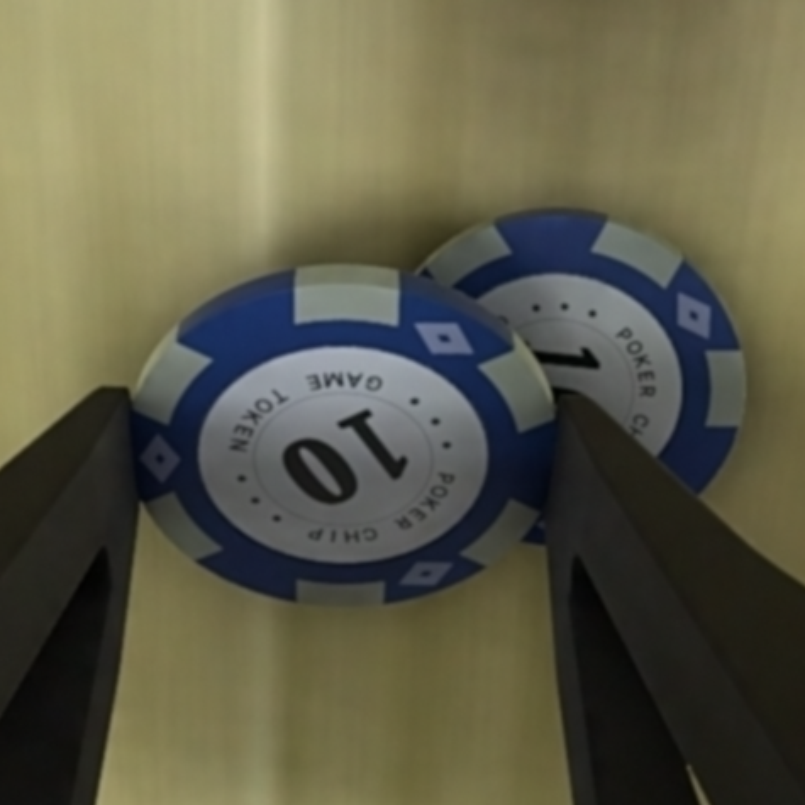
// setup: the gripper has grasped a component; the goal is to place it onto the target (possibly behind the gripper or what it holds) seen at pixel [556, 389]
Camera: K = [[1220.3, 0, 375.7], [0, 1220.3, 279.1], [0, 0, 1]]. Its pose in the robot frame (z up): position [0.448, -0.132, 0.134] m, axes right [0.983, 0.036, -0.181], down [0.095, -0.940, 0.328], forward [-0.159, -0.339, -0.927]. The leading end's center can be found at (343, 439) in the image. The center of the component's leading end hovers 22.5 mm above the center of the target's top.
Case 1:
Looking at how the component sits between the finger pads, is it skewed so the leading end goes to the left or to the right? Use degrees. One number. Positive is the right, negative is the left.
0

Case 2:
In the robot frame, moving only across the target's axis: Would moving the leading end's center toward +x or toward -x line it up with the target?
+x

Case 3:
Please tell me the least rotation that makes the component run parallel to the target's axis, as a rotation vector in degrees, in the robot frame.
[-14, -11, 0]

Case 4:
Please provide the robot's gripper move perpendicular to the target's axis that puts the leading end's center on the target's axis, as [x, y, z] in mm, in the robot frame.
[19.4, -2.7, 0.0]

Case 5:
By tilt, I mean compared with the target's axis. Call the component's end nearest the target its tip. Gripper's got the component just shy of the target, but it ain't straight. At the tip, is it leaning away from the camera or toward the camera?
Toward

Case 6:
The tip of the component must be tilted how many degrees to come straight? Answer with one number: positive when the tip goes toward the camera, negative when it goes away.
-12°

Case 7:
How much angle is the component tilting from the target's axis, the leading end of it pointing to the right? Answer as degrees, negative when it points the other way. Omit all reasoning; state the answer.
-13

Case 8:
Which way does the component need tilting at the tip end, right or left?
Right

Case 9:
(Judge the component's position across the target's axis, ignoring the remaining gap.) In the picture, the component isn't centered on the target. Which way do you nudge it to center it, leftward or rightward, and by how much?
Rightward, 19.5 mm

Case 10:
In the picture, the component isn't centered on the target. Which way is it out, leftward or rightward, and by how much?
Leftward, 19.5 mm

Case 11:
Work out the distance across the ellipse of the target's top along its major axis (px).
368 px

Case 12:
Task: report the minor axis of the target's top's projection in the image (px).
328 px

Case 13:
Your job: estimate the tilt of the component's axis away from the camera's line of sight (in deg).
42 deg

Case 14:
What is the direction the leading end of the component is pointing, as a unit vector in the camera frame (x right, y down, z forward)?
[0.00, -0.56, 0.83]

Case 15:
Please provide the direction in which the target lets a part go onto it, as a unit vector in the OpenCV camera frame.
[0.18, -0.33, 0.93]

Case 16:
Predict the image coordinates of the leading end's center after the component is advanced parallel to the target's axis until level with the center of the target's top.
(385, 349)
